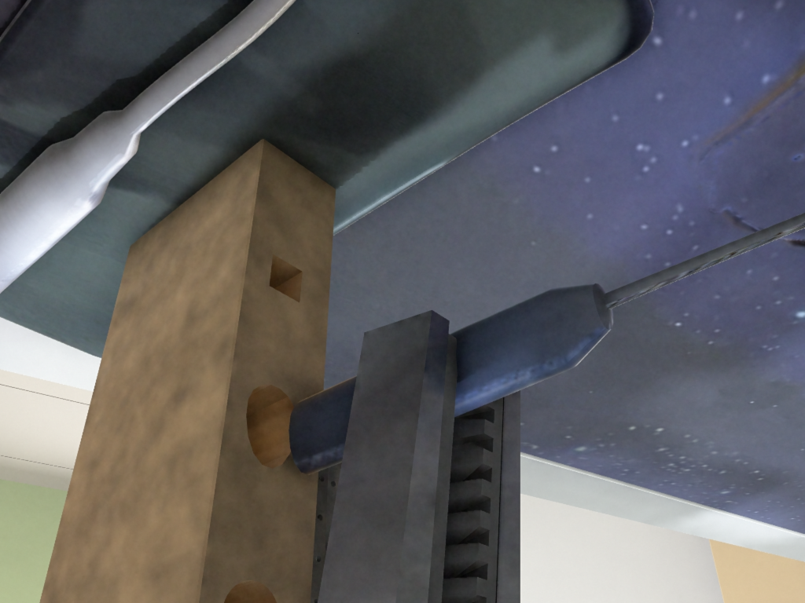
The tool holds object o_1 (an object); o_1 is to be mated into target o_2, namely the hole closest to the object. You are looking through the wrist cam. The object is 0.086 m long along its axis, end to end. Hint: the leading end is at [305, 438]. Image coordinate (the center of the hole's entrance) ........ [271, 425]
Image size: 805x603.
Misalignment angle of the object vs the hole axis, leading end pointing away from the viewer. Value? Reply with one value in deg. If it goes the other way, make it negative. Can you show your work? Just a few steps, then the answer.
Leading end at [305, 438]
50 mm back along its center line: [574, 325]
If it were straight, that would be at [575, 322]
The difference has a component of 2.4 px toward the viewer
At about 3.18 px/mm, that's 2.4 / 3.18 = 0.8 mm
Its rear end leans asin(0.8 / 50) = 1° that way, so its leading end points away from the viewer
Answer: 1
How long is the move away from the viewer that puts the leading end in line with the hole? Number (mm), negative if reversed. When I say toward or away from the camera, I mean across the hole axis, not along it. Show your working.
Leading end at [305, 438], hole at [271, 425]
Gap along the axis ≈ 1.1 mm
Pushed straight in, it lands at [300, 440]
Its miss has a component of 21.0 px away from the viewer
Scale that way ≈ 4.58 px/mm
Offset = 21.0 / 4.58 = 4.6 mm
Answer: -4.6
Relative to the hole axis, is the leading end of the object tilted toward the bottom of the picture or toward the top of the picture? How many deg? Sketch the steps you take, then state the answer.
Leading end at [305, 438]
50 mm back along its center line: [574, 325]
If it were straight, that would be at [575, 322]
The difference has a component of 2.9 px toward the bottom of the picture
At about 8.14 px/mm, that's 2.9 / 8.14 = 0.4 mm
Its rear end leans asin(0.4 / 50) = 0° that way
Answer: 0°
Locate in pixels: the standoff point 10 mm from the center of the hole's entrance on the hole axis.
[314, 405]
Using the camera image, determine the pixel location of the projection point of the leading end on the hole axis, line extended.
[276, 423]
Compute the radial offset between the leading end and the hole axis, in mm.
6.1 mm
